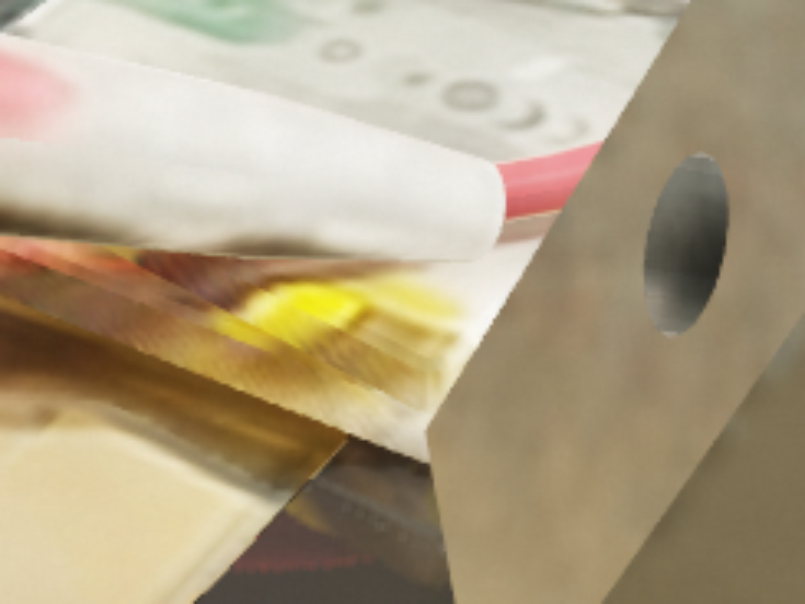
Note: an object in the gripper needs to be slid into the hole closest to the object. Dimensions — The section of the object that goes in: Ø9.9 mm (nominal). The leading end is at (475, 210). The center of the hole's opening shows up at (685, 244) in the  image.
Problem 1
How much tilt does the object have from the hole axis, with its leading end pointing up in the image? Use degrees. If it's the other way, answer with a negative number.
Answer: +1
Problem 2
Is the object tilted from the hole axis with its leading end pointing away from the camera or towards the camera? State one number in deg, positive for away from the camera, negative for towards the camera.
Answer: +12
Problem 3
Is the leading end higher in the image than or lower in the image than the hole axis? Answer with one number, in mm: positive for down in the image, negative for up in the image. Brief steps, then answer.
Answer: Leading end at (475, 210), hole at (685, 244)
Gap along the axis ≈ 13.8 mm
Pushed straight in, it lands at (686, 250)
Its miss has a component of 5.3 px down in the image
Scale that way ≈ 16.94 px/mm
Offset = 5.3 / 16.94 = 0.3 mm
Answer: +0.3
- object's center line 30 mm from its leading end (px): (21, 139)
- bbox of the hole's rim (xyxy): [643, 153, 728, 335]
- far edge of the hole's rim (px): (646, 237)
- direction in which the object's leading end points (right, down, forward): [0.81, 0.05, 0.59]
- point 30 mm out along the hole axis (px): (214, 156)
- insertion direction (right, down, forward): [0.90, 0.12, 0.42]
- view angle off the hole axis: 65°
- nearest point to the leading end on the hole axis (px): (474, 205)
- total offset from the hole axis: 0.4 mm
